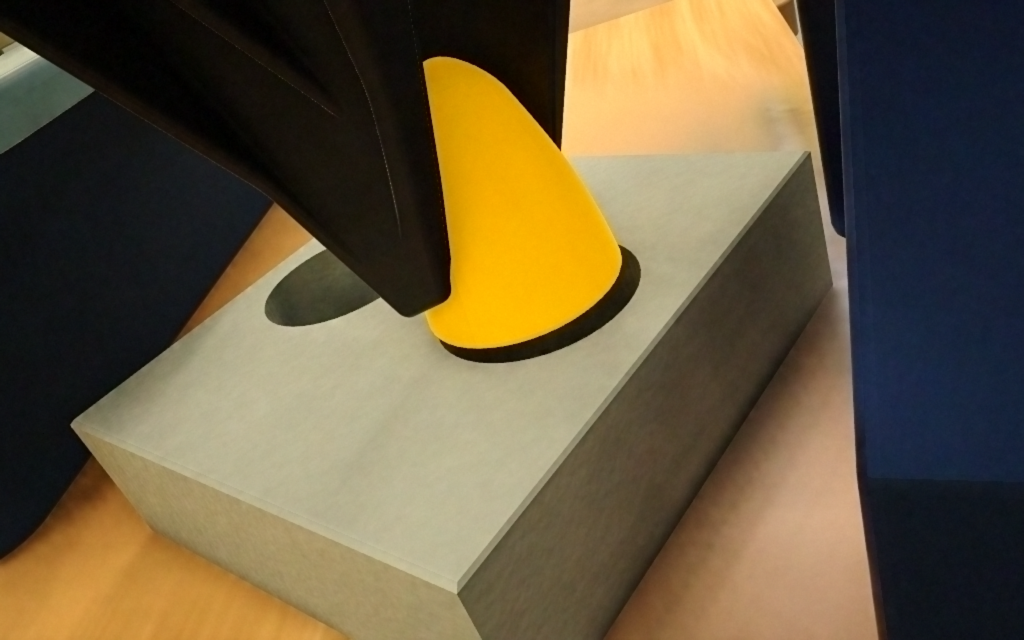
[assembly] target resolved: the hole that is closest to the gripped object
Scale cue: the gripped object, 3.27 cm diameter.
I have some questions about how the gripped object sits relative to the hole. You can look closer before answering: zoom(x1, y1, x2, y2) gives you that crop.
zoom(290, 30, 720, 460)
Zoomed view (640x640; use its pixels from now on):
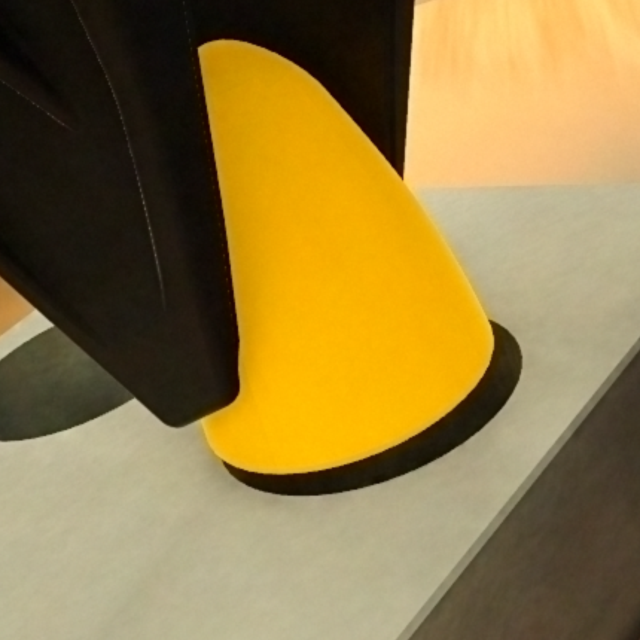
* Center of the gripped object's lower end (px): (349,385)
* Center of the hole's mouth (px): (367,396)
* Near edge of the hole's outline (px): (398,476)
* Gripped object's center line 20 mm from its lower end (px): (283,221)
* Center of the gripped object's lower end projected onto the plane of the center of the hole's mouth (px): (353,396)
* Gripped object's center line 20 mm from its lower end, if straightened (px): (286,221)
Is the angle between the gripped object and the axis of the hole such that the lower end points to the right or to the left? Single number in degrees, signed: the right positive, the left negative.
1
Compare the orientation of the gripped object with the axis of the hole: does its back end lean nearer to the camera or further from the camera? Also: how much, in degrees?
Further, 1°
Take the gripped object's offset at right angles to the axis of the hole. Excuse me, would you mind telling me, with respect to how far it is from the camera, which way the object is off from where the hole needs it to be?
Too far from the camera
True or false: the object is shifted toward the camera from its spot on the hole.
False
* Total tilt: 1°
